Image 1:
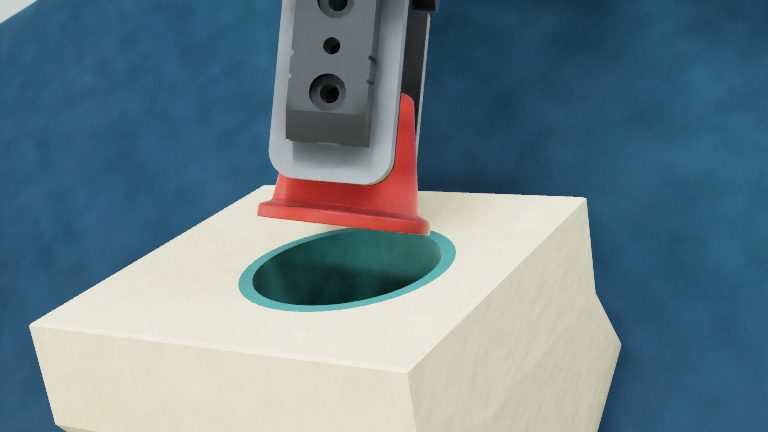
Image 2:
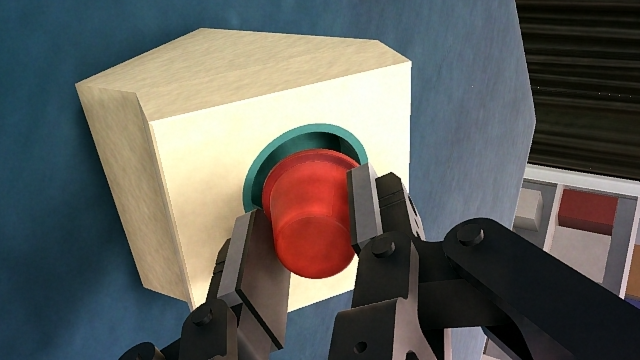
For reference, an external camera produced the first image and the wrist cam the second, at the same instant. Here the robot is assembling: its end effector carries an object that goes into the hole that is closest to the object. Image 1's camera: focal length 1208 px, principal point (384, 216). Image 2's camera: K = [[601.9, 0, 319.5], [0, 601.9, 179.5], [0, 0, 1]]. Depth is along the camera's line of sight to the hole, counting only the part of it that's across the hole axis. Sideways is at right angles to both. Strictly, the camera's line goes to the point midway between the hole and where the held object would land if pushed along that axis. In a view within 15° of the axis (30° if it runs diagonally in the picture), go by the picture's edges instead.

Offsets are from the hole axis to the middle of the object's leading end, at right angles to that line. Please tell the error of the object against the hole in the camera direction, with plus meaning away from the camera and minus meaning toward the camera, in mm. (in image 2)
-0.6 mm

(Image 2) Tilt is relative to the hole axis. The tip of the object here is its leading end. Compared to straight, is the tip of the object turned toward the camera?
No

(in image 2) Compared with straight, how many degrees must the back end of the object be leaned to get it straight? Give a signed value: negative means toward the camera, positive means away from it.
+14°

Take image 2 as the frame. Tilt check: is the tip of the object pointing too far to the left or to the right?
right

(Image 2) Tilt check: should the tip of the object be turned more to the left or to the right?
left

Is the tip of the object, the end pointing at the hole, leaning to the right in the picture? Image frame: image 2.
Yes
